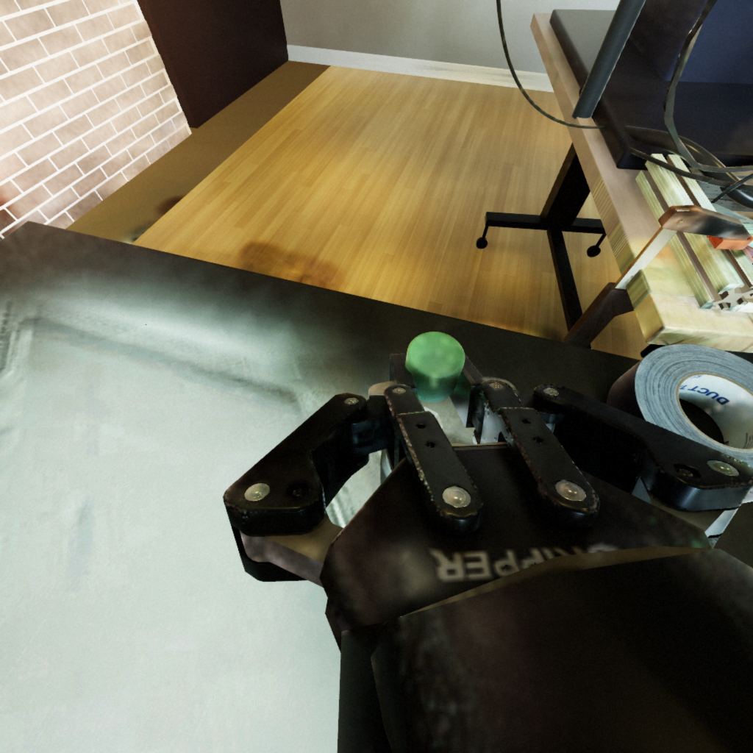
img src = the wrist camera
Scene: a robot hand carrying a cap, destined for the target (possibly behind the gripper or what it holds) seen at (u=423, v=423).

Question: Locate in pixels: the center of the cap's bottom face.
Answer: (429, 380)

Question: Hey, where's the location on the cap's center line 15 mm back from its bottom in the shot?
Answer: (433, 362)

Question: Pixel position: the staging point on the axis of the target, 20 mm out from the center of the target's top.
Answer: (428, 408)

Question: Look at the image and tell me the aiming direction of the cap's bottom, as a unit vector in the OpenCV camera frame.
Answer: [0.00, 0.52, 0.85]

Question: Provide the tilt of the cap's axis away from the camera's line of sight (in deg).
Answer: 32

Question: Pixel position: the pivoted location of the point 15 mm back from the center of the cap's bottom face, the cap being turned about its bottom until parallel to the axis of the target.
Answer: (433, 363)

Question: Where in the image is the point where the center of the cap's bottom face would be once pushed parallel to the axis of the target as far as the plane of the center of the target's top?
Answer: (422, 406)

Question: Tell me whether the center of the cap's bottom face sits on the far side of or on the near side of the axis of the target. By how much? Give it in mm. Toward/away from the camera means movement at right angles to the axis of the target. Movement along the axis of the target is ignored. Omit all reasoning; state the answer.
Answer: 9.8 mm to the far side

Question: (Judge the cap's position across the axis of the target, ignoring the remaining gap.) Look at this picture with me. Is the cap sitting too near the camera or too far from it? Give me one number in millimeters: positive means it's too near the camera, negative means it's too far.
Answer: -9.8 mm

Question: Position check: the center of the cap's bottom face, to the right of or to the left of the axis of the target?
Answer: Left
